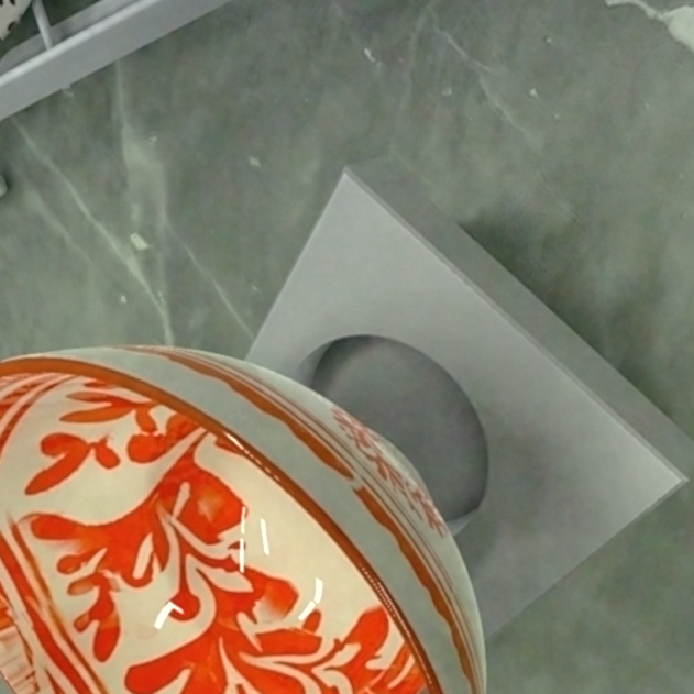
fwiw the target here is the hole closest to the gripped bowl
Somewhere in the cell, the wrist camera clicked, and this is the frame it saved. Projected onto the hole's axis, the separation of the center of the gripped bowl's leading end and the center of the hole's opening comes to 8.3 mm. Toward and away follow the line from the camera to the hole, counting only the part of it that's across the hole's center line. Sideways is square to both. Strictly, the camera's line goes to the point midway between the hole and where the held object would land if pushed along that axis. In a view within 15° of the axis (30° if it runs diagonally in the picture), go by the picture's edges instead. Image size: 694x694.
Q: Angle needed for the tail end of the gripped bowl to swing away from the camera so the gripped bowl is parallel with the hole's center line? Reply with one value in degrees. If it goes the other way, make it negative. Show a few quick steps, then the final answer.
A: Leading end at [349, 509]
50 mm back along its center line: [213, 632]
If it were straight, that would be at [222, 631]
The difference has a component of 7.2 px away from the camera
At about 3.18 px/mm, that's 7.2 / 3.18 = 2.3 mm
Its tail end leans asin(2.3 / 50) = 3° that way, so its leading end points towards the camera
Final answer: -3
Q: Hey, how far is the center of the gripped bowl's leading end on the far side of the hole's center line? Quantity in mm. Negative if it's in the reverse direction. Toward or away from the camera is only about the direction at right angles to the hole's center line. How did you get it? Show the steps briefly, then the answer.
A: Leading end at [349, 509], hole at [380, 449]
Gap along the axis ≈ 8.3 mm
Pushed straight in, it lands at [366, 494]
Its miss has a component of 40.8 px away from the camera
Scale that way ≈ 3.29 px/mm
Offset = 40.8 / 3.29 = 12.4 mm
Final answer: +12.4
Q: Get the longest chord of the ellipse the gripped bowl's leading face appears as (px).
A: 202 px
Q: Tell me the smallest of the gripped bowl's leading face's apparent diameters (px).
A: 144 px
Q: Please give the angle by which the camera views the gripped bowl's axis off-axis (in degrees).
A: 44 degrees
